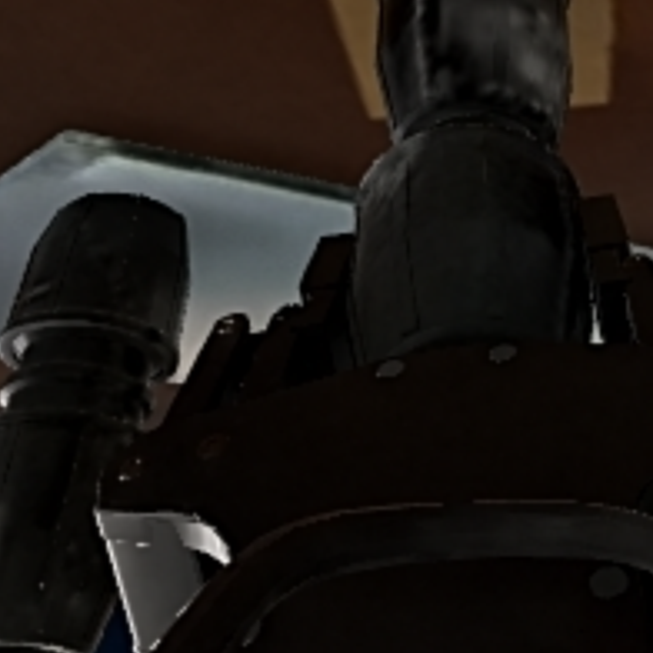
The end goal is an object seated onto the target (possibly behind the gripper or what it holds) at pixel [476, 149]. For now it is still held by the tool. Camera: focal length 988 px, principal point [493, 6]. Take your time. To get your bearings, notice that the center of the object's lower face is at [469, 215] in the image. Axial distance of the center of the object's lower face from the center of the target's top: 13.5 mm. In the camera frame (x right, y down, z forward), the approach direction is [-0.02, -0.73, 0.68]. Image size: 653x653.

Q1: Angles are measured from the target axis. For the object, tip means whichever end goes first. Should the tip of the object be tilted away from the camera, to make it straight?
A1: No

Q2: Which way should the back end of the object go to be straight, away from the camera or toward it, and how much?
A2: Away from the camera, 18 degrees.
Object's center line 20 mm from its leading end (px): [471, 287]
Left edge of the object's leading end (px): [354, 218]
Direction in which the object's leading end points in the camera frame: [-0.04, -0.48, 0.88]
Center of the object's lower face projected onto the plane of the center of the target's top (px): [469, 160]

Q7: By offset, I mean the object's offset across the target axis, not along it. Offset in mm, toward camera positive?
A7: -3.9 mm
